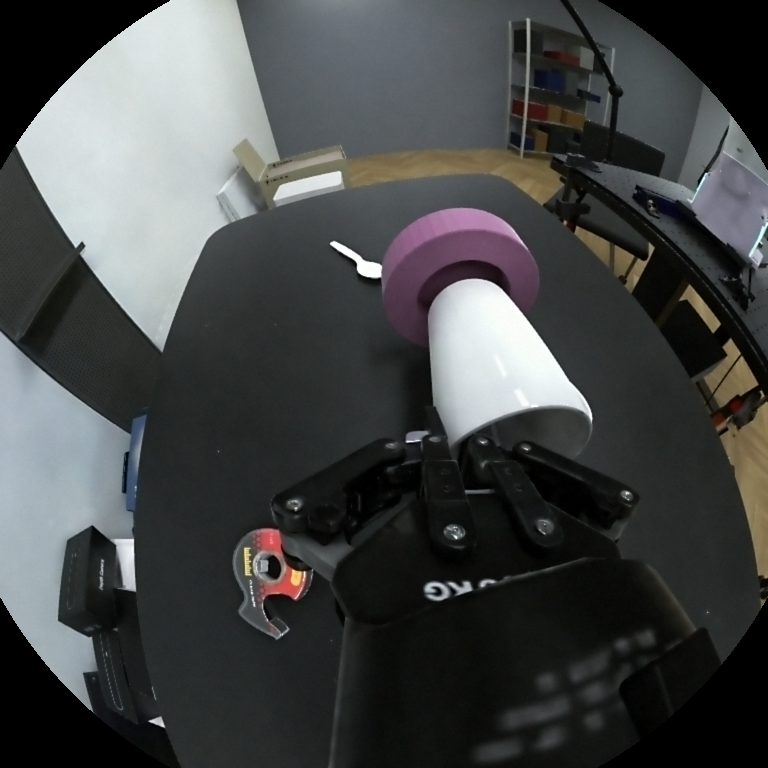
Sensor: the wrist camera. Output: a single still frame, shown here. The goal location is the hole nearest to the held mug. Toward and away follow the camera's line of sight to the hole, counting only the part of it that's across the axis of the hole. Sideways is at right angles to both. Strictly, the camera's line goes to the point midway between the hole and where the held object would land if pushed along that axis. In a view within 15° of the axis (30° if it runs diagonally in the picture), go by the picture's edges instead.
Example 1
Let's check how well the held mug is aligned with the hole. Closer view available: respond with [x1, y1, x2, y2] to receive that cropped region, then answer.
[260, 150, 570, 460]
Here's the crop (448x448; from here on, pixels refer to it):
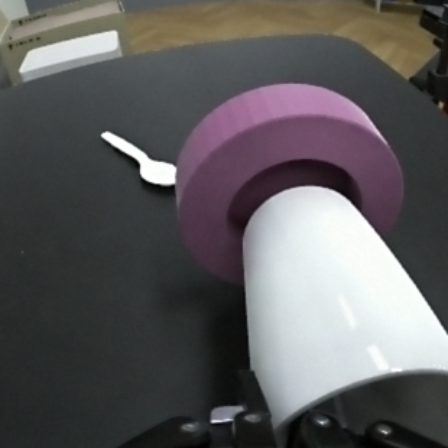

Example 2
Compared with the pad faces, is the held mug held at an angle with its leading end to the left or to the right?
left

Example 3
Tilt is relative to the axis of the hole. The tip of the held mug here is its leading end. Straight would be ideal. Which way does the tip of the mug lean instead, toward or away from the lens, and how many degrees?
Away from the lens, 12°

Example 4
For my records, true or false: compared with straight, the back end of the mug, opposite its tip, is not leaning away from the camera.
True

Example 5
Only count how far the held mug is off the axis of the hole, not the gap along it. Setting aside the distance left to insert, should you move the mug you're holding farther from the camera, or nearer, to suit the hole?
Nearer

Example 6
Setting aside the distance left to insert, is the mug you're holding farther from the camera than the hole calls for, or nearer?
Farther
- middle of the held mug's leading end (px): (303, 240)
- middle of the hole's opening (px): (296, 216)
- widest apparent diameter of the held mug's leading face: 120 px
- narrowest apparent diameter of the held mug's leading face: 100 px
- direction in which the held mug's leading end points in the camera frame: [-0.01, -0.72, 0.69]
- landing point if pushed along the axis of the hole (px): (299, 228)
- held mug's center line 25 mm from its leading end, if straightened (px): (314, 274)
